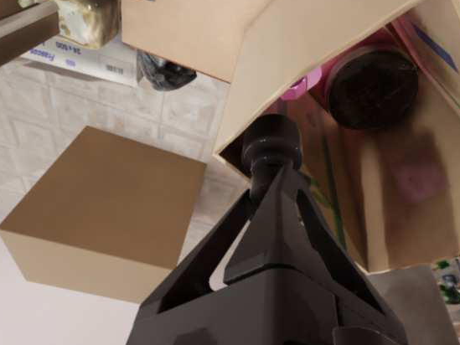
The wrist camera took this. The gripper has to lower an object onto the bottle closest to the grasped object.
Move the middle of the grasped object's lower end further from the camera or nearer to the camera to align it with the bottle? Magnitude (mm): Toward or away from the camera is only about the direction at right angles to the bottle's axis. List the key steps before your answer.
Leading end at [272, 138], bottle at [289, 85]
Gap along the axis ≈ 65.5 mm
Pushed straight on, it lands at [276, 87]
Its miss has a component of 1.9 px further from the camera
Scale that way ≈ 1.18 px/mm
Offset = 1.9 / 1.18 = 1.6 mm
Answer: 1.6 mm nearer
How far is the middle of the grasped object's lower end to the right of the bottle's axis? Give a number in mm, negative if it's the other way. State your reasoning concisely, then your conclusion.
Leading end at [272, 138], bottle at [289, 85]
Gap along the axis ≈ 65.5 mm
Pushed straight on, it lands at [276, 87]
Its miss has a component of 13.0 px to the left
Scale that way ≈ 1.27 px/mm
Offset = 13.0 / 1.27 = 10.2 mm
Answer: -10.2
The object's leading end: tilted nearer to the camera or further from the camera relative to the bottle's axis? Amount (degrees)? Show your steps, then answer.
Leading end at [272, 138]
30 mm back along its center line: [271, 171]
If it were straight, that would be at [270, 171]
The difference has a component of 0.1 px nearer to the camera
At about 1.3 px/mm, that's 0.1 / 1.3 = 0.1 mm
Its back end leans asin(0.1 / 30) = 0° that way
Answer: 0 degrees
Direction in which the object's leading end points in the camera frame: [0.06, -0.71, 0.70]
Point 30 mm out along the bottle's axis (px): [289, 105]
